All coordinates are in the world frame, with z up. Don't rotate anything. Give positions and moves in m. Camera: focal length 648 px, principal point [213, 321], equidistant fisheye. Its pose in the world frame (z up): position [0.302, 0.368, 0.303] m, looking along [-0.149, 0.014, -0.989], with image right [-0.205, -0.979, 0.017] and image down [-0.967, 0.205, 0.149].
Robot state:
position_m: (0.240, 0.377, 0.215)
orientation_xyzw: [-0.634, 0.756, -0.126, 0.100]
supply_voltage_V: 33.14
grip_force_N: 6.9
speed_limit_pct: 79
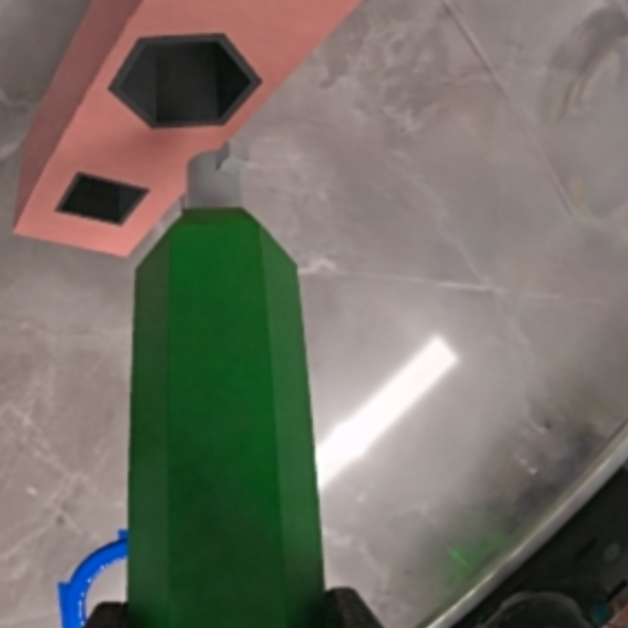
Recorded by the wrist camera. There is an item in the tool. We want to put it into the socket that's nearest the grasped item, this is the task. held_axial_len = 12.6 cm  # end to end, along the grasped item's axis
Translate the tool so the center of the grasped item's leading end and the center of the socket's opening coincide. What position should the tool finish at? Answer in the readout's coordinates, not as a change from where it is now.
(0.262, 0.379, 0.204)

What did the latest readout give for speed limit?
79%
